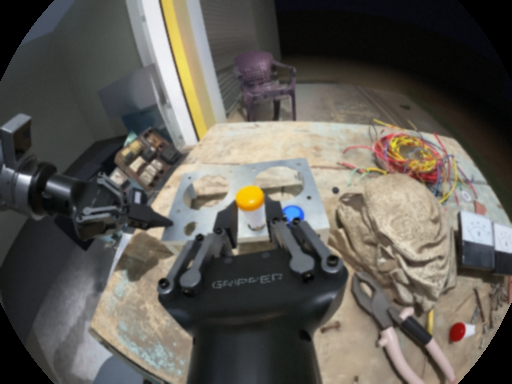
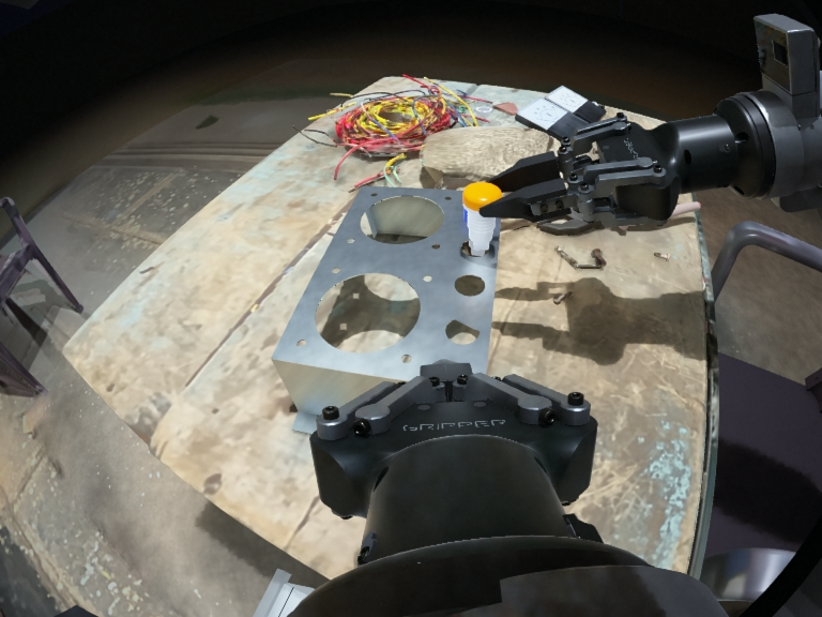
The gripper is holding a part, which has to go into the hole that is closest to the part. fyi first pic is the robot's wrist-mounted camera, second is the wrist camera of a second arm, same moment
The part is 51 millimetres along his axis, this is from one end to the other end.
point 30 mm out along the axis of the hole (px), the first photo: (253, 206)
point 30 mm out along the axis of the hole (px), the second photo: (476, 215)
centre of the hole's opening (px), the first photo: (256, 223)
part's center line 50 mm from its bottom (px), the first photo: (248, 193)

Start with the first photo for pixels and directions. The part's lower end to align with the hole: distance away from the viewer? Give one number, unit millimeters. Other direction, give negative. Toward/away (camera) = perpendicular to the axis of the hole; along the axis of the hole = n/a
4

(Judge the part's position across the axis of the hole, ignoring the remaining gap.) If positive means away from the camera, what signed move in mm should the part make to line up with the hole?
+4 mm
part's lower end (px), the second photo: (480, 245)
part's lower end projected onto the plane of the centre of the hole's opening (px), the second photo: (480, 248)
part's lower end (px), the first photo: (256, 224)
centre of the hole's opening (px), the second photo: (475, 247)
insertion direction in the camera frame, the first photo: [0.13, 0.70, 0.70]

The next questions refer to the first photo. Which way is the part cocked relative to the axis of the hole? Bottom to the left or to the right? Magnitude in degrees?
right, 1.1°
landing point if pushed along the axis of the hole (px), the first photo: (257, 225)
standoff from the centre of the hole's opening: 3 mm
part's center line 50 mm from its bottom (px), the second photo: (482, 189)
